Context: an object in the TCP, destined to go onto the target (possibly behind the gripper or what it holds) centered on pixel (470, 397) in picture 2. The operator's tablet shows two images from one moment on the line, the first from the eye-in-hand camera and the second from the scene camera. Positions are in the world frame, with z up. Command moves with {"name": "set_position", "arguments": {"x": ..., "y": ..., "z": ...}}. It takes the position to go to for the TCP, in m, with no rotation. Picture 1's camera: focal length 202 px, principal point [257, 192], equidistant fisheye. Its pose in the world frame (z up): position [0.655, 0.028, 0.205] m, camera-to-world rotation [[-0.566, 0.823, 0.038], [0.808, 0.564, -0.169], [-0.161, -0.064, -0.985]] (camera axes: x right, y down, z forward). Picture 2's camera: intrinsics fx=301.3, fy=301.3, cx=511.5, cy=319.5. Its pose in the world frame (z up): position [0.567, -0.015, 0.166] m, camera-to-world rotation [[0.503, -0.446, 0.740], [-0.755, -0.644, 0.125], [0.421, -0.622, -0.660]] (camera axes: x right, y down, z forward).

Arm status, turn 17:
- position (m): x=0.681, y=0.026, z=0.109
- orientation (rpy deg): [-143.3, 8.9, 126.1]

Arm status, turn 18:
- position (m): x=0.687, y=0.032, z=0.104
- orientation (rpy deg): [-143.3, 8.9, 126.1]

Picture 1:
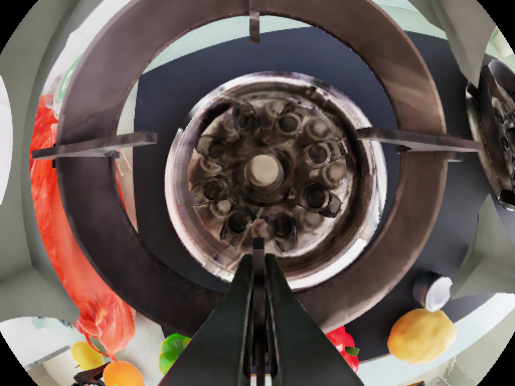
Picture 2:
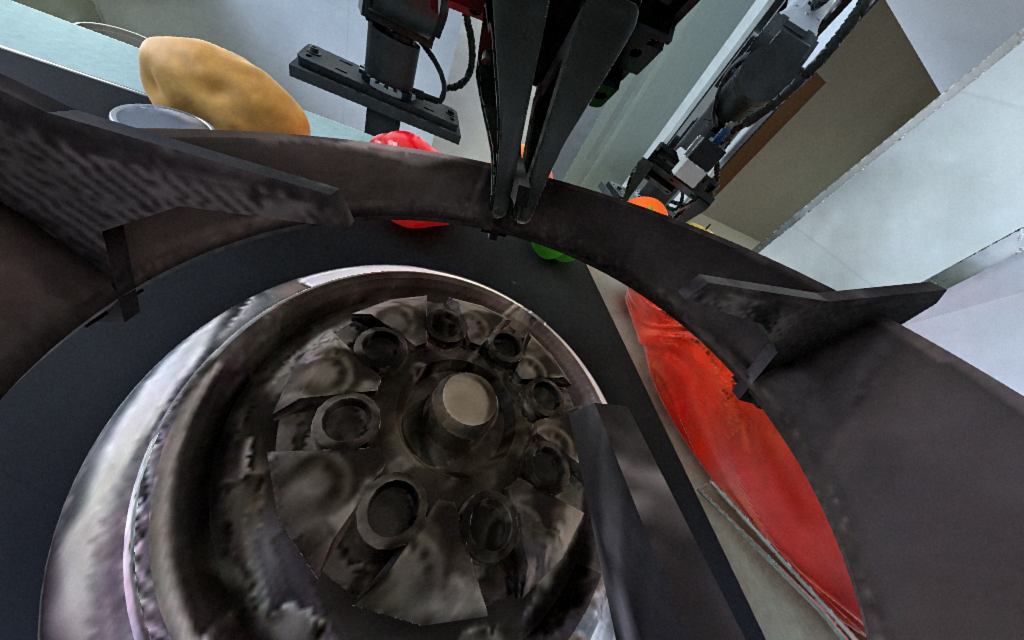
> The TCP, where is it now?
x=0.687, y=0.032, z=0.104
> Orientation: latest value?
[-143.3, 8.9, 126.1]
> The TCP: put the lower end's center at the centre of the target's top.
{"name": "set_position", "arguments": {"x": 0.696, "y": 0.035, "z": 0.065}}
